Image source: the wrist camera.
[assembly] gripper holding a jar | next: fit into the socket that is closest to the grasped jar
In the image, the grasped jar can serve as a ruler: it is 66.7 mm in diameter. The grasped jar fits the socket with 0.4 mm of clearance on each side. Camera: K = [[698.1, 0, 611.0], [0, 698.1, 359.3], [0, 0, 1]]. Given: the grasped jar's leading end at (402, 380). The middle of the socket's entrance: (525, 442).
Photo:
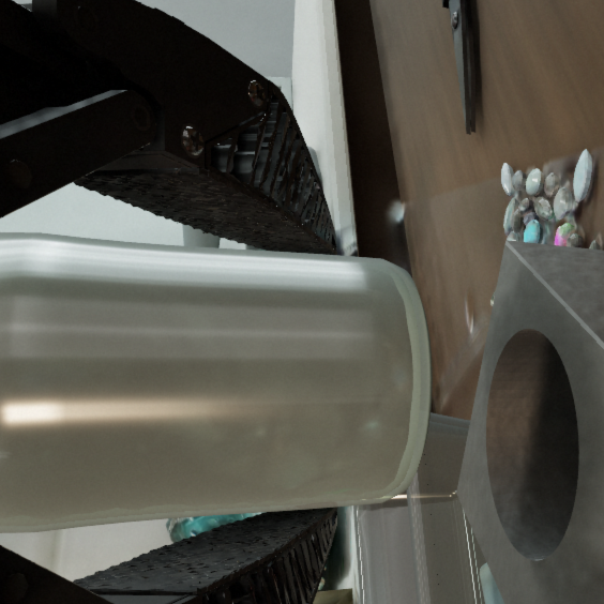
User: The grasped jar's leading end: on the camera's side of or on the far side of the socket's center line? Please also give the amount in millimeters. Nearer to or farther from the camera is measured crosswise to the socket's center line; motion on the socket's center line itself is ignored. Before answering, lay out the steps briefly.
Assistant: Leading end at (402, 380), socket at (525, 442)
Gap along the axis ≈ 34.0 mm
Pushed straight in, it lands at (515, 379)
Its miss has a component of 9.2 px away from the camera
Scale that way ≈ 1.3 px/mm
Offset = 9.2 / 1.3 = 7.1 mm
=> far side, 7.1 mm
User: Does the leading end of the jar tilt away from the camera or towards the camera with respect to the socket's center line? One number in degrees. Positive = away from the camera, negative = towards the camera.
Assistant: 1
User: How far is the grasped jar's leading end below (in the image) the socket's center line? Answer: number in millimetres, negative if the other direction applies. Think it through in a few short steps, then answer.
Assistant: Leading end at (402, 380), socket at (525, 442)
Gap along the axis ≈ 34.0 mm
Pushed straight in, it lands at (515, 379)
Its miss has a component of 63.3 px up in the image
Scale that way ≈ 3.34 px/mm
Offset = 63.3 / 3.34 = 19.0 mm
=> -19.0
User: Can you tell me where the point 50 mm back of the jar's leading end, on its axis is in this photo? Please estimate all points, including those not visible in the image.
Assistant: (195, 381)
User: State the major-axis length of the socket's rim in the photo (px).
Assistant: 232 px
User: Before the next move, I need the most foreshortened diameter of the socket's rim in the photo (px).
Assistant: 92 px
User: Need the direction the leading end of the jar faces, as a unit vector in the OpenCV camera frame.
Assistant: [0.85, 0.01, 0.53]
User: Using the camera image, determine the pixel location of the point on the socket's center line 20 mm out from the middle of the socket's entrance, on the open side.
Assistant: (460, 446)
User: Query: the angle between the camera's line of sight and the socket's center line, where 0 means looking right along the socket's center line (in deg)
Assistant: 67°
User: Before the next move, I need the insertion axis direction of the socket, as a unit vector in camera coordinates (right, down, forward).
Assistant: [0.86, 0.01, 0.50]
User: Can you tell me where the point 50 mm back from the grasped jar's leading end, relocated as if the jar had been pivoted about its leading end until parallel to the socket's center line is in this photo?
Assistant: (195, 381)
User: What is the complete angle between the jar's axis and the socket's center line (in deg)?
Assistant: 1°
